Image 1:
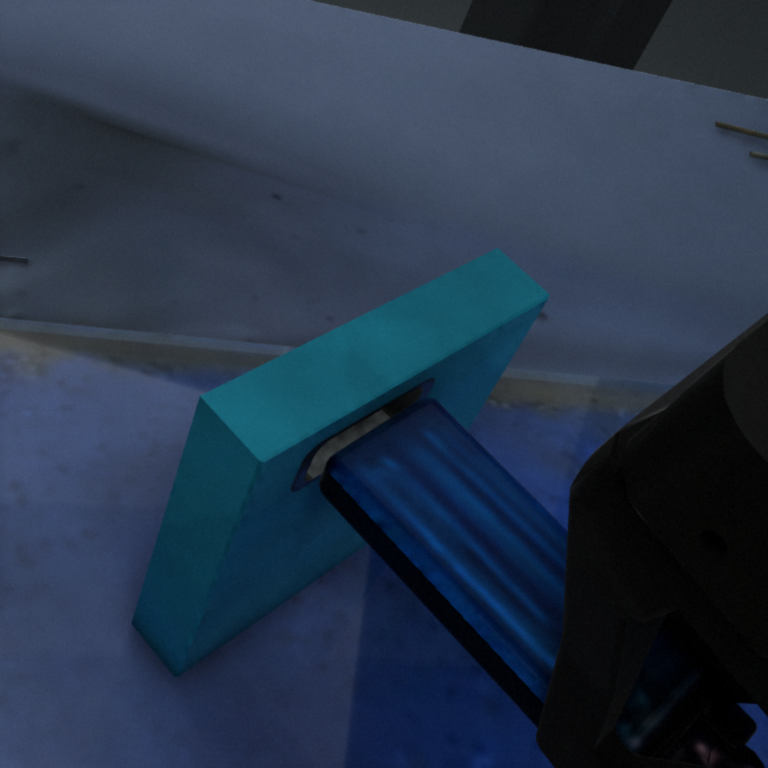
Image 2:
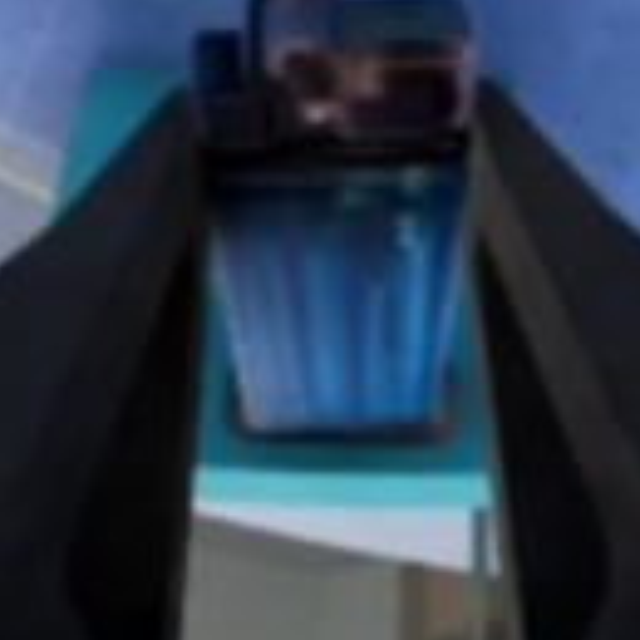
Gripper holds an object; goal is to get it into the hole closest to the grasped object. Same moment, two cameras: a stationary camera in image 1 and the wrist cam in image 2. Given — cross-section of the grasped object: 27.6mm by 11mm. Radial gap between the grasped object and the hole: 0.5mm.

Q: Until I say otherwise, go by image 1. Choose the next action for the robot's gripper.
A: Turn the object 5° clockwise, as seen from its back end. Then push it straight in.

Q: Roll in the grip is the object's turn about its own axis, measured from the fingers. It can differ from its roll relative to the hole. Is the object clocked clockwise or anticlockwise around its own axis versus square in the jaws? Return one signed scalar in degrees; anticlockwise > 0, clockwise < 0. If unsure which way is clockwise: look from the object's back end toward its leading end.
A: 2

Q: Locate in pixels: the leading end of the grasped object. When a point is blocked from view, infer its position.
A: [371, 436]

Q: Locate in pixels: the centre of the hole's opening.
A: [365, 433]

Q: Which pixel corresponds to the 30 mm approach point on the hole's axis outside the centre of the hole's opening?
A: [480, 552]

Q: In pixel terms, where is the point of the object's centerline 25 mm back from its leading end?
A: [466, 535]

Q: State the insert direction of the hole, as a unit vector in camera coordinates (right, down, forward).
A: [-0.67, -0.67, 0.31]

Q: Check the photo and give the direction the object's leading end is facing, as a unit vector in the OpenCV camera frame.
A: [-0.67, -0.67, 0.32]

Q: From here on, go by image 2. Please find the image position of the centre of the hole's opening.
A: [341, 401]

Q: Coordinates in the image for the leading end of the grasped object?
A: [339, 400]

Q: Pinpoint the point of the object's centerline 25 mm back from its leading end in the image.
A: [338, 326]

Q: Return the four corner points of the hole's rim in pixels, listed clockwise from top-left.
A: [248, 363], [438, 368], [439, 438], [241, 433]

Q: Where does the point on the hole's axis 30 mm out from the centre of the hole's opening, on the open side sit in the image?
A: [337, 310]

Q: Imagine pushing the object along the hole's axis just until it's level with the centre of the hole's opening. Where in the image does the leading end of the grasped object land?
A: [340, 403]

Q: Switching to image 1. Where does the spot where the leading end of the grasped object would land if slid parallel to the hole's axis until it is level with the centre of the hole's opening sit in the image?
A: [366, 431]

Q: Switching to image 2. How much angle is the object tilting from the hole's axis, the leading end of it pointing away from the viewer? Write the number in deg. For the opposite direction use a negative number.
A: 0
